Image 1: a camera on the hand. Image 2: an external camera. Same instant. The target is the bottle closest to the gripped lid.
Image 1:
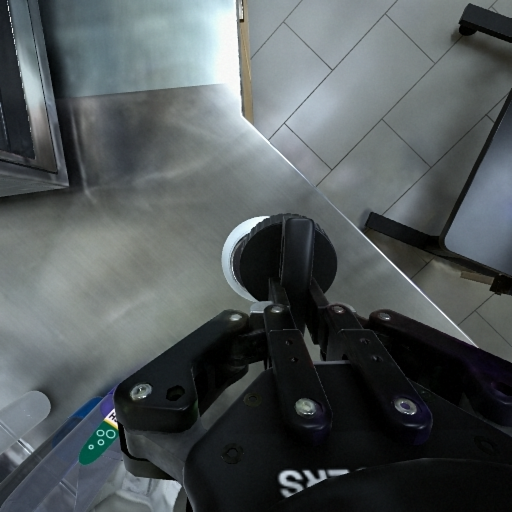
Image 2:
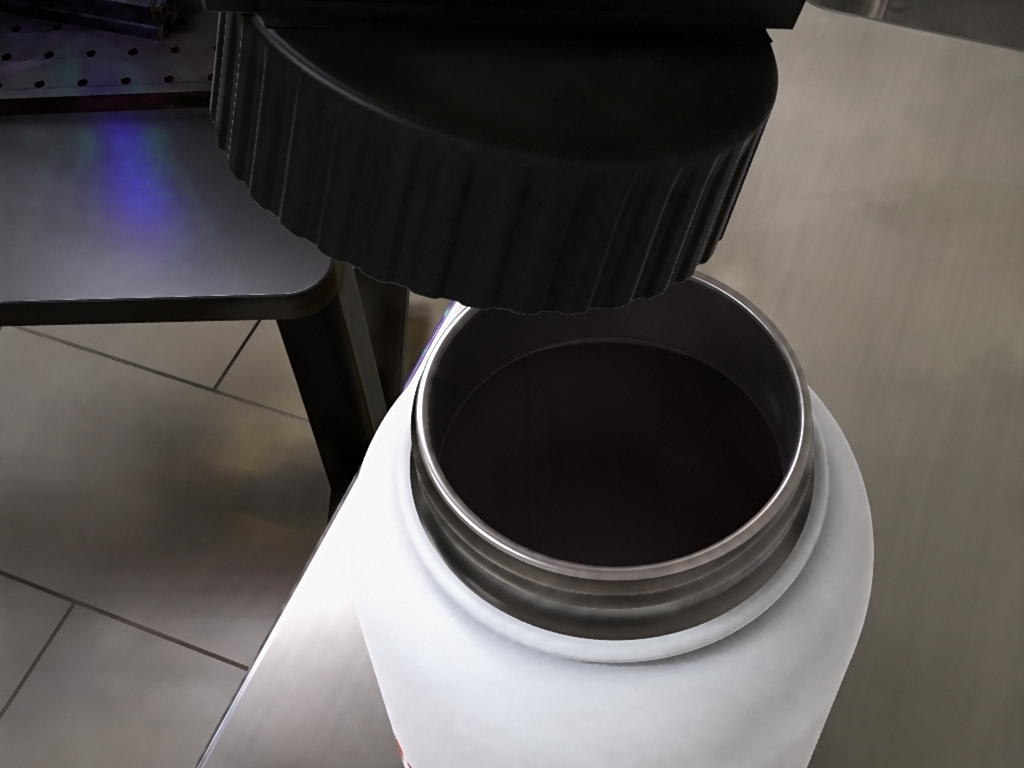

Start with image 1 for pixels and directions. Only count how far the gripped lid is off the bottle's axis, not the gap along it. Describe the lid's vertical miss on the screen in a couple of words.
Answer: Too far up
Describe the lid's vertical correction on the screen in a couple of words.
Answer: Move it down
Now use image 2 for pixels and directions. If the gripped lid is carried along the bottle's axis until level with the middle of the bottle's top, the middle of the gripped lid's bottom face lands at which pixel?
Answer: [493, 330]
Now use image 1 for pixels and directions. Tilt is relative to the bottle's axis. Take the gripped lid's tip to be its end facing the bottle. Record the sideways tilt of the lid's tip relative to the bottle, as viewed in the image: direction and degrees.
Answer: Left, 3.1°
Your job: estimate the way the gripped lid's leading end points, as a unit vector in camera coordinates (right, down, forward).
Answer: [0.02, -0.40, 0.91]
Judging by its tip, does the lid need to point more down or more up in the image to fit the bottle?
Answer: down
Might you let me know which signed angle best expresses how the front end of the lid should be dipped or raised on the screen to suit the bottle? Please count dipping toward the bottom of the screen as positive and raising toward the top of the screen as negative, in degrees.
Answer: +18.4°
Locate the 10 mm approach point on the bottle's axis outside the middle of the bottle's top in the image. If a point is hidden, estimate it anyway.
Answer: [262, 266]
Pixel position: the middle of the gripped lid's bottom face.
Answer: [285, 256]
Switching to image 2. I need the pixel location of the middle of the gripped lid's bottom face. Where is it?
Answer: [477, 140]
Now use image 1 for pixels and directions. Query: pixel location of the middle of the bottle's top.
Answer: [262, 264]
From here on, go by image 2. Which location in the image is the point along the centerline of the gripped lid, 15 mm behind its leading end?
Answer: [503, 39]
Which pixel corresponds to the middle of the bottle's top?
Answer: [612, 400]
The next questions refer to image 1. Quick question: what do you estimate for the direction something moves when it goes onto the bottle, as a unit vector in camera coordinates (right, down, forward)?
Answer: [0.07, -0.09, 0.99]
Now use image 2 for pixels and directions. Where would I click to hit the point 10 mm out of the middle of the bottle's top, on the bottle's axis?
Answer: [613, 359]
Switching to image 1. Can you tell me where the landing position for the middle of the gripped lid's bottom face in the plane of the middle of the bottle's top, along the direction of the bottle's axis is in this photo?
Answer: [284, 252]
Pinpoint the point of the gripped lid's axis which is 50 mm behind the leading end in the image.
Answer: [292, 290]
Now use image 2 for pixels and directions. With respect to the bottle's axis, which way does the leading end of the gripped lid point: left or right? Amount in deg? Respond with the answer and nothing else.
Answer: Left, 15.8 degrees
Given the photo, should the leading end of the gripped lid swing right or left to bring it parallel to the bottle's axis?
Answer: Right
